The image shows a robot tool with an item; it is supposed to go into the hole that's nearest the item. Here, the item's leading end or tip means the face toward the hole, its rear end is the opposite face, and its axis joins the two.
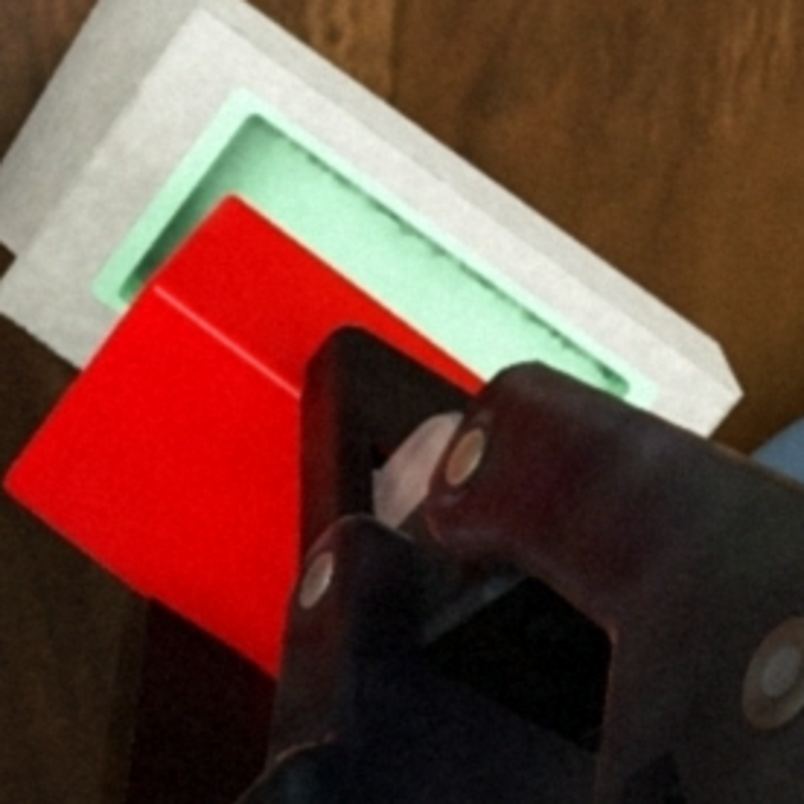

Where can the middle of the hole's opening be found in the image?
(371, 339)
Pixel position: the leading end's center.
(376, 448)
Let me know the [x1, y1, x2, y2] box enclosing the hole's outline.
[114, 107, 634, 564]
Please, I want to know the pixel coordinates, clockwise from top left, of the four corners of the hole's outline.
(250, 107), (634, 384), (489, 564), (114, 294)
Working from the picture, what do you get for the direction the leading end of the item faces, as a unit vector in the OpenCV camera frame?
[0.27, -0.26, 0.93]
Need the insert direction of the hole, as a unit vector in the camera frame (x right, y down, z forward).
[0.11, -0.17, 0.98]
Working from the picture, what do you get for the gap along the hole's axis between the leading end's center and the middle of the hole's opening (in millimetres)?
43 mm
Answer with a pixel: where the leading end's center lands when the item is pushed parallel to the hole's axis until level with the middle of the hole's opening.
(386, 338)
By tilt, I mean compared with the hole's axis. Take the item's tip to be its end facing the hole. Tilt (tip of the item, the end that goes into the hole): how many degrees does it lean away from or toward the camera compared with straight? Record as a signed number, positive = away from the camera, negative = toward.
-6°
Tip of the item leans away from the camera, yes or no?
No
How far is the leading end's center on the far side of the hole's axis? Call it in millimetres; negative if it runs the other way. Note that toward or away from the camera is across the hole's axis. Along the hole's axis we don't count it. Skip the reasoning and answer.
0
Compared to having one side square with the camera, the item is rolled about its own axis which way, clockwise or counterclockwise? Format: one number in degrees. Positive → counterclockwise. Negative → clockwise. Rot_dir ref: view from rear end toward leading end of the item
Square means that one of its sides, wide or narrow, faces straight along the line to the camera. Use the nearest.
-12
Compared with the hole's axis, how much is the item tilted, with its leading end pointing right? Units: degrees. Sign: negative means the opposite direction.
+9
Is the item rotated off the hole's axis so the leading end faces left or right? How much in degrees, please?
Right, 9 degrees
